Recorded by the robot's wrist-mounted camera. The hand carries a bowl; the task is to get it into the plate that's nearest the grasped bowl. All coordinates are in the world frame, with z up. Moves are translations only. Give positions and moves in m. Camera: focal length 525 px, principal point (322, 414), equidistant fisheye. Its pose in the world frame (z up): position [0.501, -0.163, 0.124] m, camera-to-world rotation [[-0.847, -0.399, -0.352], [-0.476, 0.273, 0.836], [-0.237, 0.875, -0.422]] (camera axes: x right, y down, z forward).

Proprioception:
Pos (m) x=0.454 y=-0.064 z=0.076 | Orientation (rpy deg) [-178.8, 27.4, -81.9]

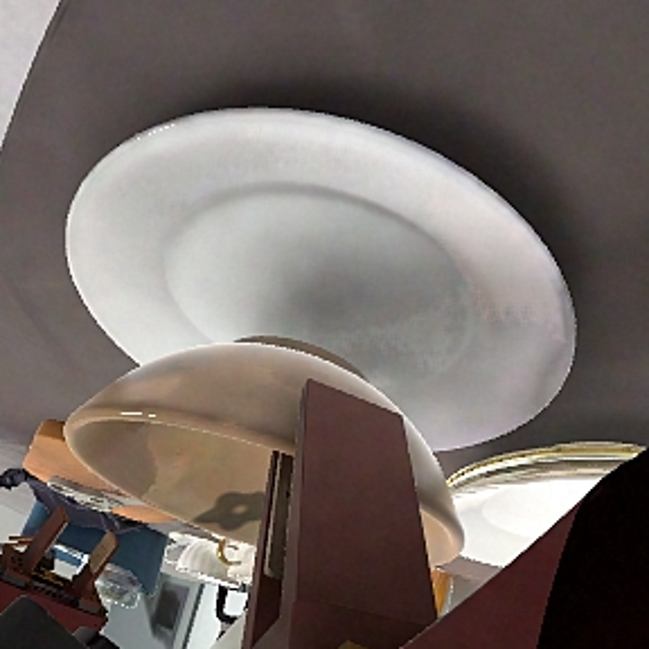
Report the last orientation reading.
[-178.8, 27.4, -81.9]

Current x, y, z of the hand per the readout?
x=0.454 y=-0.064 z=0.076

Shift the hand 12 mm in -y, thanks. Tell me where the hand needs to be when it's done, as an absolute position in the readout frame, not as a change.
x=0.454 y=-0.076 z=0.076
